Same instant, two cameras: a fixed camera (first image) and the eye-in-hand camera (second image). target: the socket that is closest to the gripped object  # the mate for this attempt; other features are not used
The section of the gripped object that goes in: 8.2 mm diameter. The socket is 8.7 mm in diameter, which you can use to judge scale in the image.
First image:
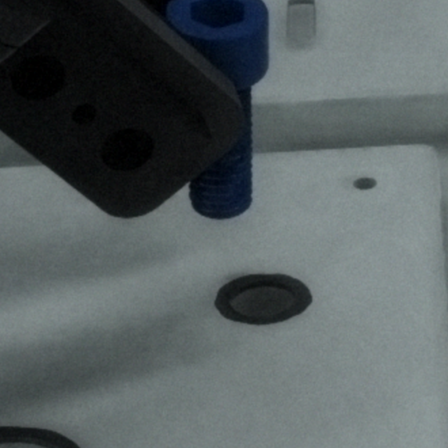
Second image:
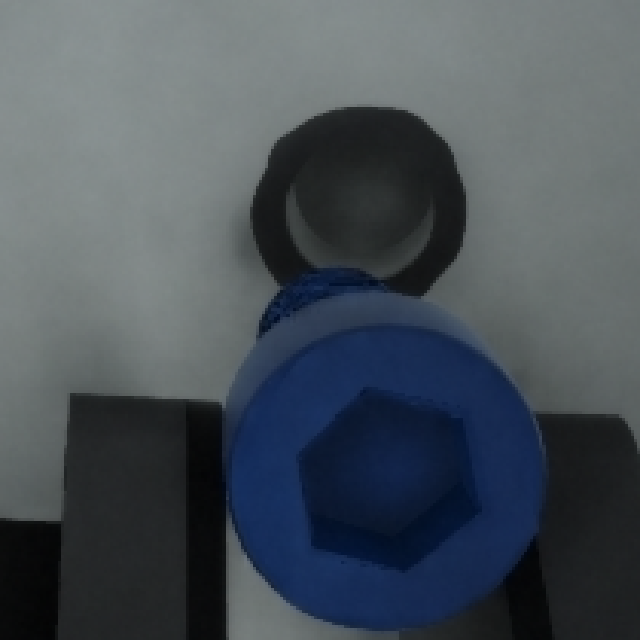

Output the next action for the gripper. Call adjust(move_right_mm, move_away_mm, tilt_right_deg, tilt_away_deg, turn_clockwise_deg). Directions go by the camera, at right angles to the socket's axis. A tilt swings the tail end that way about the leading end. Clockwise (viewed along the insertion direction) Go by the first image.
adjust(4.4, 0.0, -4, 5, 0)
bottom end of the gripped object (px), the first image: (220, 201)
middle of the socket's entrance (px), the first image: (263, 298)
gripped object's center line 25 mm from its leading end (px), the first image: (217, 34)
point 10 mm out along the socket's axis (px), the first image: (257, 233)
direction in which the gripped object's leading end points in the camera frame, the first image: [0.00, 0.75, 0.66]
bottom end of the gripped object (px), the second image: (333, 341)
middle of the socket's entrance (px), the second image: (359, 212)
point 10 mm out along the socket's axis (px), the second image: (355, 243)
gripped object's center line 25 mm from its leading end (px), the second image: (371, 458)
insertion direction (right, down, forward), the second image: [0.15, -0.23, 0.96]
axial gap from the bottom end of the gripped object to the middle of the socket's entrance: 15.3 mm
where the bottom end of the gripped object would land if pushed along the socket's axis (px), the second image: (341, 281)
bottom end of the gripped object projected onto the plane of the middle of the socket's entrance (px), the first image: (229, 301)
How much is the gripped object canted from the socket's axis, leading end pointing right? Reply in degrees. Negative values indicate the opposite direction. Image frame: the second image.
-5
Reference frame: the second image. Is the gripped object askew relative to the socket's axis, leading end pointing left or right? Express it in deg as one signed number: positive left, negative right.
5
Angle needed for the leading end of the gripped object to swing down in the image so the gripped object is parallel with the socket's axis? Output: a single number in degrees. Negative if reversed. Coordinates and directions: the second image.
-3
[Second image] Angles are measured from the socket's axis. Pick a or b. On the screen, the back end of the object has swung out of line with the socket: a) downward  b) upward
b
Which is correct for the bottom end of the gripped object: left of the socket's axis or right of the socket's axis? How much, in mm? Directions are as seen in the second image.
left, 0.9 mm
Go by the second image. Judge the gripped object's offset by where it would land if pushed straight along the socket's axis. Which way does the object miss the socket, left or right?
left
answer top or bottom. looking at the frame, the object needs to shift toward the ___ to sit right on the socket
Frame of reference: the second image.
top
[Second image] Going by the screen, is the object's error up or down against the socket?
The error is down on the screen.
